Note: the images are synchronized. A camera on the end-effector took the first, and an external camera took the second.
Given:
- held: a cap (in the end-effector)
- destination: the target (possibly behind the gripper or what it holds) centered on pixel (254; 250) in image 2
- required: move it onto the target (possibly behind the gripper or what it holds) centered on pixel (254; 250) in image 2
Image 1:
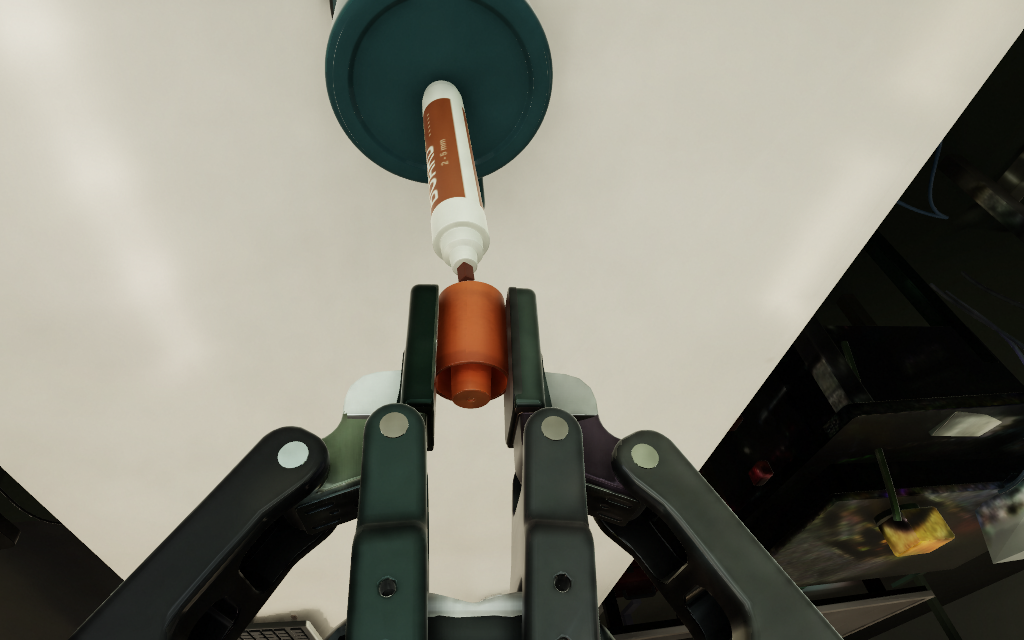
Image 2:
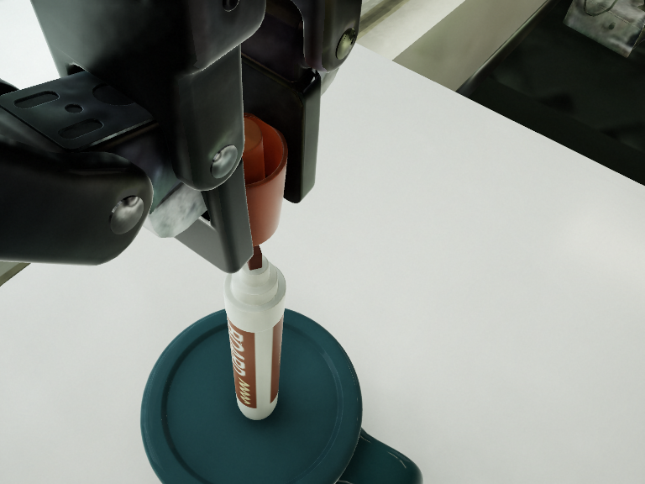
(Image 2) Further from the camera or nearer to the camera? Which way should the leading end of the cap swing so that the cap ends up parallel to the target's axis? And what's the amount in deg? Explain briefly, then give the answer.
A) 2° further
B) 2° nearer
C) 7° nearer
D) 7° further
If it were straight, the cap would be seen about 39° from end-on
It's seen about 32° from end-on
Its tail end leans 39 - 32 = 7° nearer to the camera, so its leading end points further from the camera
Answer: C

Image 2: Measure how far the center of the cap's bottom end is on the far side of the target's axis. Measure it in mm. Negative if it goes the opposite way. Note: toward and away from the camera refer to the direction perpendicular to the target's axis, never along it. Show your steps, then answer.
Image 2: leading end at [242, 215], target at [254, 250]
Image 1: leading end at [471, 302], target at [466, 281]
Let g be the gap along the axis, d the offset away from image 2's camera, and s the offset to the right in image 2
s ≈ -2.6 mm
In image 2 it looks 8.5 mm out along the axis: 0.57 g + 0.82 d + 0.01 s = 8.5
In image 1 it looks 5.7 mm out along the axis: 0.69 g - 0.4 d + 0.6 s = 5.7
Solving: g = 11.8 mm, d = 2.2 mm
Answer: 2.2

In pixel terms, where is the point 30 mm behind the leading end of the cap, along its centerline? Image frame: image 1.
[471, 399]

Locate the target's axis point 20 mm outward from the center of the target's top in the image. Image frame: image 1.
[473, 333]

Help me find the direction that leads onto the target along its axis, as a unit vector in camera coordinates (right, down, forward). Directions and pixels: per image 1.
[-0.15, -0.74, 0.66]

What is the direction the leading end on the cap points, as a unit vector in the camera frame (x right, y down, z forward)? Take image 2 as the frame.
[-0.10, 0.48, 0.87]

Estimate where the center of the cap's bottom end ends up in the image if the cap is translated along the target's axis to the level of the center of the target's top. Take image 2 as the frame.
[243, 244]

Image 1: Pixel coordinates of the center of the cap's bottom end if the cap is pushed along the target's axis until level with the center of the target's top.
[467, 273]

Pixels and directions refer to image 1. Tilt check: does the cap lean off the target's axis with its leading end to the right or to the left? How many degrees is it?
right, 6°

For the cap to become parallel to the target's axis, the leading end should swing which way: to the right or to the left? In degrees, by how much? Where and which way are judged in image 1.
left, 6°
